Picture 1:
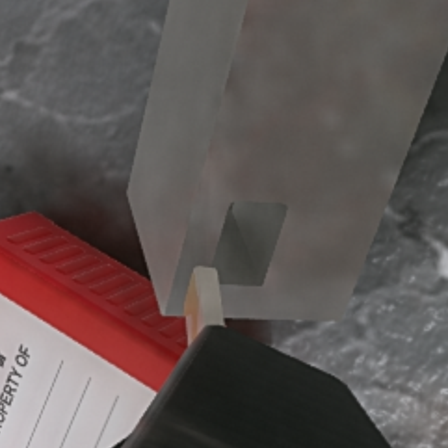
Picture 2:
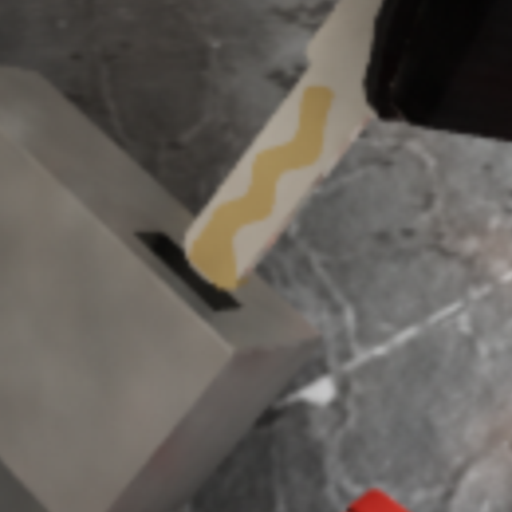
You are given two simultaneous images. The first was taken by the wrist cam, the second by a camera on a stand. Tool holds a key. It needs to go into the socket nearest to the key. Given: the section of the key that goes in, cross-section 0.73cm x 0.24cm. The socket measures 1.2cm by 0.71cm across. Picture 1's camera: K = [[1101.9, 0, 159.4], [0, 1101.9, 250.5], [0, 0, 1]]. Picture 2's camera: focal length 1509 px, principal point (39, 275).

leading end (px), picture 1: (199, 282)
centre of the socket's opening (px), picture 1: (247, 244)
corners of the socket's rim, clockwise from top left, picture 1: (230, 200), (289, 203), (262, 286), (206, 284)
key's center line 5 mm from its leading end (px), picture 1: (202, 312)
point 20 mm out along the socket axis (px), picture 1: (296, 364)
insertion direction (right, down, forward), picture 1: [-0.19, -0.61, 0.77]
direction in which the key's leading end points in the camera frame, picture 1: [-0.04, -0.63, 0.78]
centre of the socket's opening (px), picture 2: (187, 269)
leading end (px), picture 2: (205, 273)
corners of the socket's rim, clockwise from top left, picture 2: (130, 231), (162, 231), (244, 308), (214, 311)
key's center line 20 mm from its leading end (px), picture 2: (329, 111)
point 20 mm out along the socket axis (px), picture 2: (310, 110)
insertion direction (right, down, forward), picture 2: [-0.55, 0.76, 0.36]
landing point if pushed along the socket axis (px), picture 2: (188, 295)
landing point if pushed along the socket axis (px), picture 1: (194, 267)

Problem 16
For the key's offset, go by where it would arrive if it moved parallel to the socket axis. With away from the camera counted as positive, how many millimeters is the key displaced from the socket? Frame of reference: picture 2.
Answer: -6 mm

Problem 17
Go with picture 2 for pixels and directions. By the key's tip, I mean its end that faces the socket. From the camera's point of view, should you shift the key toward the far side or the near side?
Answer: The far side

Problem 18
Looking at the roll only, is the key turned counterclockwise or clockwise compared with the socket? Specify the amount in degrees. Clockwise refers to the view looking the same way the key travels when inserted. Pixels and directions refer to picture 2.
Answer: counterclockwise, 1 degree

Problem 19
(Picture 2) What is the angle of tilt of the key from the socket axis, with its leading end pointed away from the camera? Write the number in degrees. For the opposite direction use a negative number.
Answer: 8
